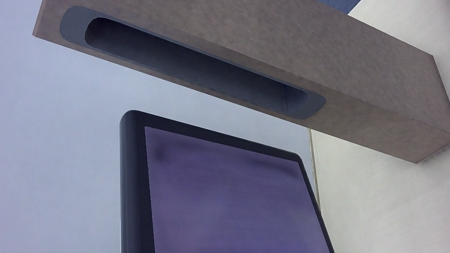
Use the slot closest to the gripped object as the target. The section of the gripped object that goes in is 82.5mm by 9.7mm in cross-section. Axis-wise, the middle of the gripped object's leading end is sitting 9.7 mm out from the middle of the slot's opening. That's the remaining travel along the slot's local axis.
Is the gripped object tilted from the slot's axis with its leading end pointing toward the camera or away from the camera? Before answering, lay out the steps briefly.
If it were straight, the gripped object would be seen about 56° from end-on
It's seen about 49° from end-on
Its back end leans 56 - 49 = 7° toward the camera, so its leading end points away from the camera
Final answer: away
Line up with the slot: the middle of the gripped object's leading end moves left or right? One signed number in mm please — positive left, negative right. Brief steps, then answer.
Leading end at (217, 136), slot at (205, 70)
Gap along the axis ≈ 9.7 mm
Pushed straight in, it lands at (217, 117)
Its miss has a component of 12.0 px right
Scale that way ≈ 2.54 px/mm
Offset = 12.0 / 2.54 = 4.7 mm
Final answer: +4.7
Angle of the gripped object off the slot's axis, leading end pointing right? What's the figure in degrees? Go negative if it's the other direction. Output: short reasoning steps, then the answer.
Leading end at (217, 136)
30 mm back along its center line: (230, 197)
If it were straight, that would be at (217, 204)
The difference has a component of 12.5 px right
At about 2.72 px/mm, that's 12.5 / 2.72 = 4.6 mm
Its back end leans asin(4.6 / 30) = 9° that way, so its leading end points left
Final answer: -9
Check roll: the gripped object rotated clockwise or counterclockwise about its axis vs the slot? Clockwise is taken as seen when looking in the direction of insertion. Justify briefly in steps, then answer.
Across its leading end, its midline runs from (123, 112) to (294, 157)
Matched to the slot, that would run from (122, 114) to (295, 155)
So it's rolled about 2° clockwise
Final answer: clockwise
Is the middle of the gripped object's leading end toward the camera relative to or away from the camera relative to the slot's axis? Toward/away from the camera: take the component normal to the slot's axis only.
away
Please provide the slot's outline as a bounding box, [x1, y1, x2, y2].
[85, 18, 305, 112]
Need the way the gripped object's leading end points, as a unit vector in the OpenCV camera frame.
[-0.17, -0.72, 0.68]
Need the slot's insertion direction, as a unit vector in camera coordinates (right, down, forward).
[-0.02, -0.81, 0.58]
